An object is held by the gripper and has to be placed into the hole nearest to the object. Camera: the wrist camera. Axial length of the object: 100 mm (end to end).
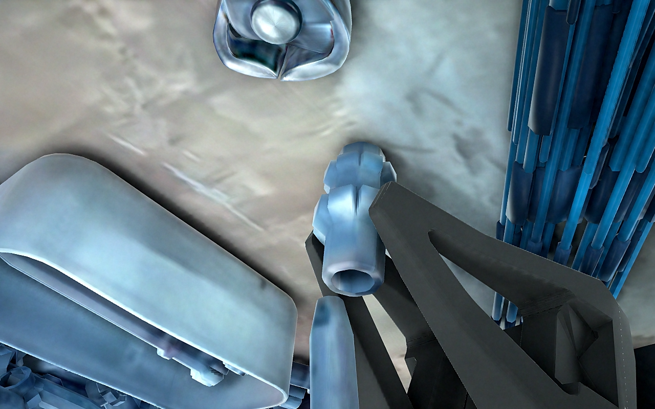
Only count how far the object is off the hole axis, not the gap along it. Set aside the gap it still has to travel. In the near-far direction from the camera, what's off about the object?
It's too far from the camera.

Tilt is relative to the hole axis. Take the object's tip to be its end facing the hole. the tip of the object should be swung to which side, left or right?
right

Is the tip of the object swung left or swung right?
It's swung left.

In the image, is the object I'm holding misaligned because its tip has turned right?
No

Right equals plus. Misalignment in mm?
-5 mm
